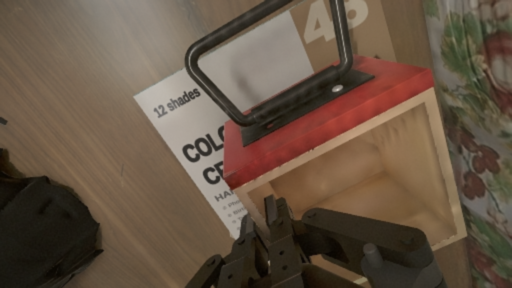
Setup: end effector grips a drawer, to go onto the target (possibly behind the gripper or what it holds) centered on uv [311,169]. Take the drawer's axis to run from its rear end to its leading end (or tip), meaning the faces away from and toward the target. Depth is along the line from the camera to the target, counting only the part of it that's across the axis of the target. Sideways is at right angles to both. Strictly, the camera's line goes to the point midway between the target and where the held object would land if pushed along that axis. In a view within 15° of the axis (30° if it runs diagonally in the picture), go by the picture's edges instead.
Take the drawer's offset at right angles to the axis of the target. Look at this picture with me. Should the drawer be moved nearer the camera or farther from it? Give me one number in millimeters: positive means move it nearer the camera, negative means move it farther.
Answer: -27.0 mm
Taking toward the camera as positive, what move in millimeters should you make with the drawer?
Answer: -27.0 mm
